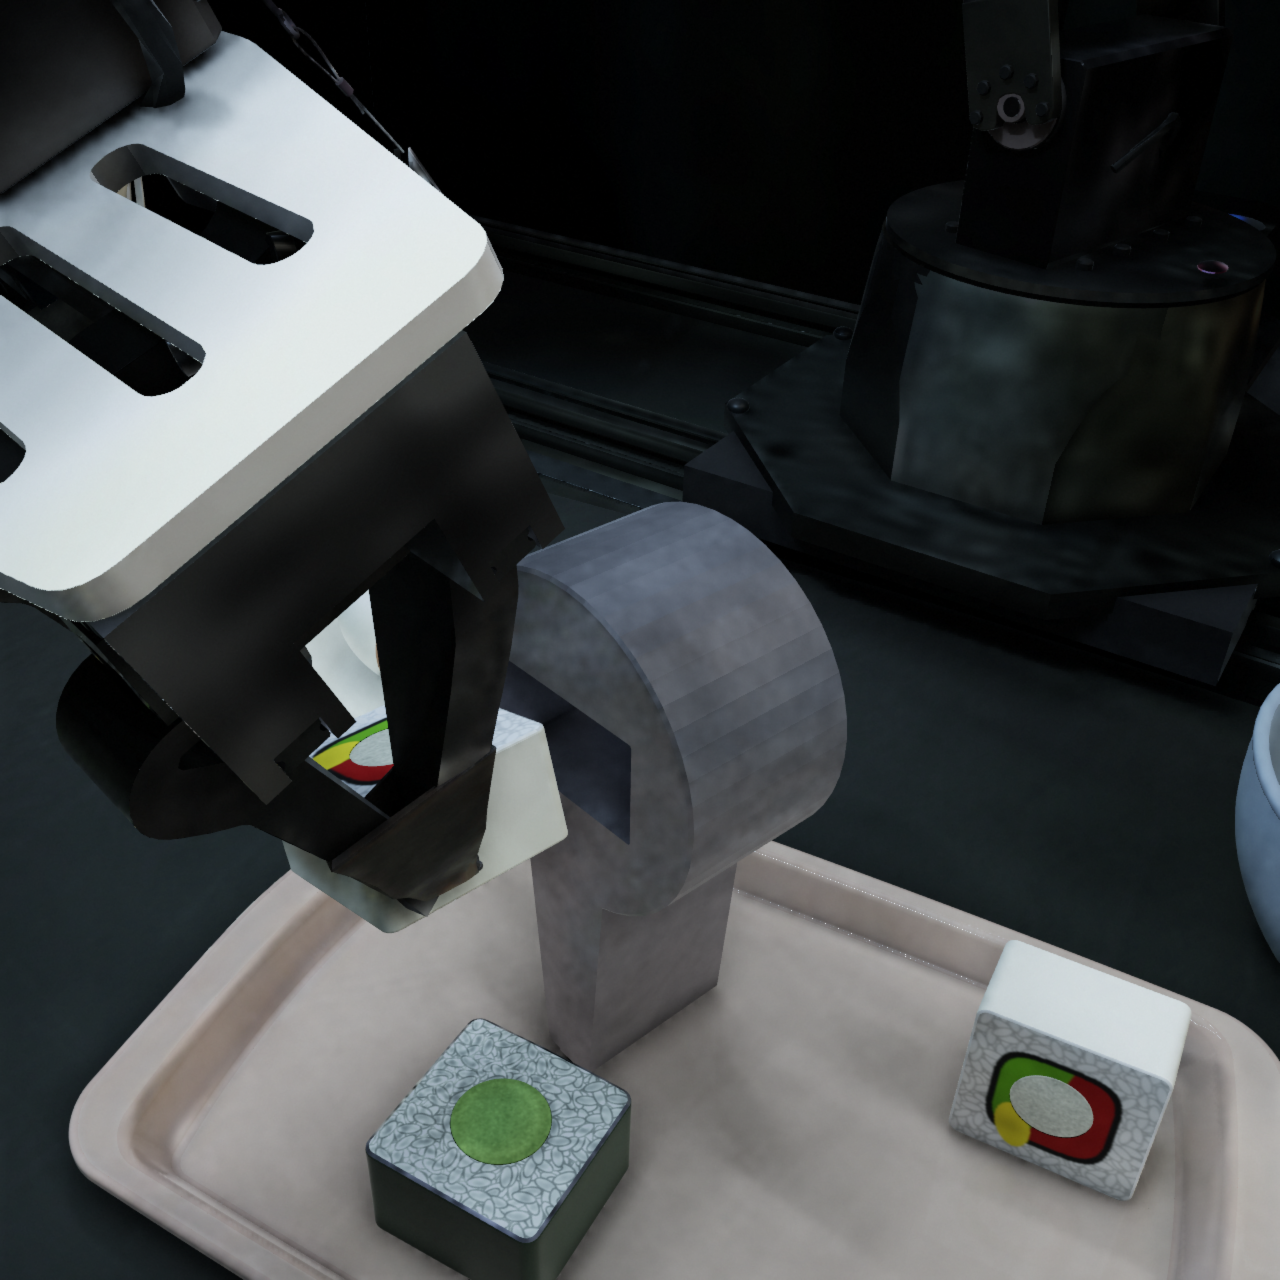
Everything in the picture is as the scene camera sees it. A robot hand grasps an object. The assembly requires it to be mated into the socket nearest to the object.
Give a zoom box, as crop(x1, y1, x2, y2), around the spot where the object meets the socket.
crop(370, 570, 740, 940)
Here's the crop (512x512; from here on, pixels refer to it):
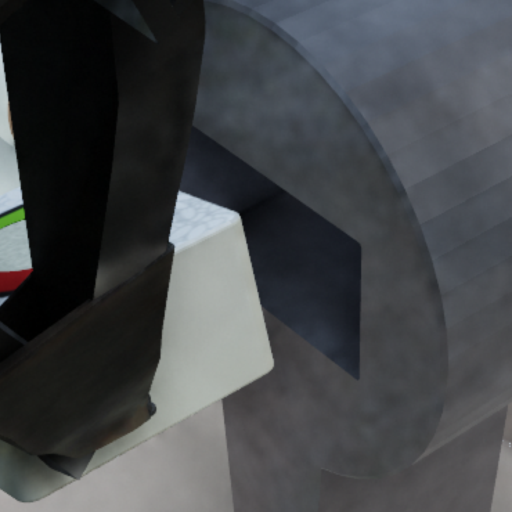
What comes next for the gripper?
Twist the object 16 degrees clockwise, as seen from its rear end. Move the object 3 mm toward the bottom of the picture and 3 mm to the near side. Then slide it straight in.
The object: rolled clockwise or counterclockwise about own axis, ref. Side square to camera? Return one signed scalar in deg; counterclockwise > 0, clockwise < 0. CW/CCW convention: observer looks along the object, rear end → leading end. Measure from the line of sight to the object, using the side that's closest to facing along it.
-27
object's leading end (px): [180, 255]
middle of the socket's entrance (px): [264, 243]
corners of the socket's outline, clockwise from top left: [173, 111], [361, 244], [359, 382], [179, 243]
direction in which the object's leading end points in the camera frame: [0.75, -0.36, 0.56]
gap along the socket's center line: 10 mm
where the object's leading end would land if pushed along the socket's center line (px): [243, 224]
